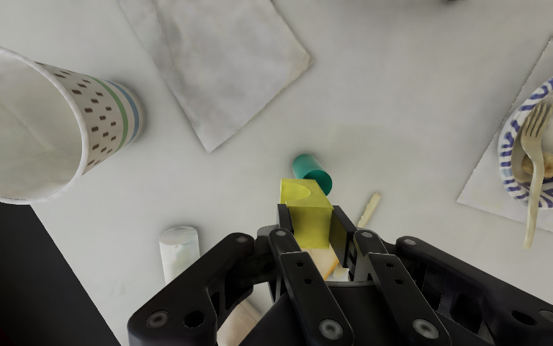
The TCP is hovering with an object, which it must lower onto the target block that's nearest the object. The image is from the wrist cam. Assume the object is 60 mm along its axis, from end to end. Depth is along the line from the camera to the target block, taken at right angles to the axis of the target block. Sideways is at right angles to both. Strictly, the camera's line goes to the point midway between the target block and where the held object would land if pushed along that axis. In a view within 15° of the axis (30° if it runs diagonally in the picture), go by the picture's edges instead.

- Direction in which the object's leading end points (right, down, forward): [-0.05, -0.27, 0.96]
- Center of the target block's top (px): [316, 185]
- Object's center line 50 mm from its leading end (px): [306, 221]
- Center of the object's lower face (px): [296, 194]
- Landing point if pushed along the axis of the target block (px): [296, 193]
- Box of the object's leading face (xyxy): [279, 178, 315, 210]
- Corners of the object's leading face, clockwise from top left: [280, 178], [315, 179], [311, 210], [279, 209]
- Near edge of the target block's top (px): [310, 171]
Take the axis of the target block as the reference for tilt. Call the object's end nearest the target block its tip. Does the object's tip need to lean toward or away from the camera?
It needs to lean toward the camera.
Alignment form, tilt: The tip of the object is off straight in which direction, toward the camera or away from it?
The tip is off straight by 3° away from the camera.
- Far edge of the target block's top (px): [323, 198]
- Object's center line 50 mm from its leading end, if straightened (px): [308, 223]
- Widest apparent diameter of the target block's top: 33 px
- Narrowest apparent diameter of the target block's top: 29 px
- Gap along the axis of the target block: 4 mm
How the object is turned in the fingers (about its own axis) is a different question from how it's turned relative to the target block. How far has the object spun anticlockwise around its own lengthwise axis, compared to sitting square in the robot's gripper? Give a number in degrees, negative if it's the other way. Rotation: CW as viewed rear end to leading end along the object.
0
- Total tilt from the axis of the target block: 3°
